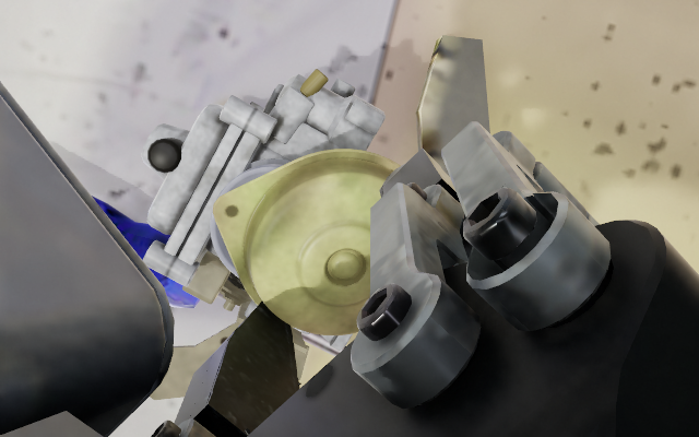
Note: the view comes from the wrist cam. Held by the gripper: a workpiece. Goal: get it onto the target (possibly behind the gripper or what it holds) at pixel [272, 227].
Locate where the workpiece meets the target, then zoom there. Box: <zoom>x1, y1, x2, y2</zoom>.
<zoom>110, 17, 530, 437</zoom>
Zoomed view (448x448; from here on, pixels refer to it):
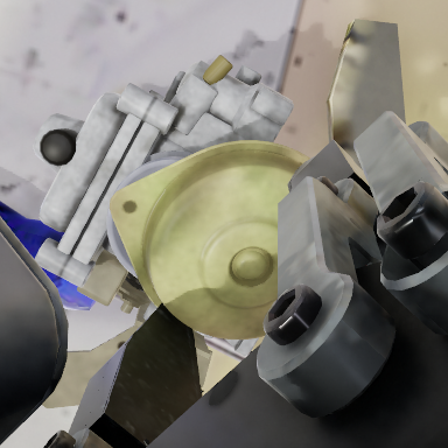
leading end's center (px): (242, 243)
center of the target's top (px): (172, 224)
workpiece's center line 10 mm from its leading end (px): (250, 263)
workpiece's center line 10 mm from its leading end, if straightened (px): (243, 251)
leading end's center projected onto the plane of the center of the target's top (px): (242, 234)
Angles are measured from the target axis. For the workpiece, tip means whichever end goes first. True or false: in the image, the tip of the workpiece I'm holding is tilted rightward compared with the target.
False
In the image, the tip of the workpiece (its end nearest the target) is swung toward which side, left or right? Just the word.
left
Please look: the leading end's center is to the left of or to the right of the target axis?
right
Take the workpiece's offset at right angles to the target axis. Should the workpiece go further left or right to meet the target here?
left
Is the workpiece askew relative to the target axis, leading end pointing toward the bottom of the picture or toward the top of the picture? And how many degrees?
17 deg up
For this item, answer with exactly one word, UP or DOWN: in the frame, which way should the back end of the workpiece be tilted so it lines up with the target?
UP
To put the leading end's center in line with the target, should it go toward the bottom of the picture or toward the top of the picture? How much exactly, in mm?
3 mm up
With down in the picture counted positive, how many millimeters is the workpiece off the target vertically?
3 mm
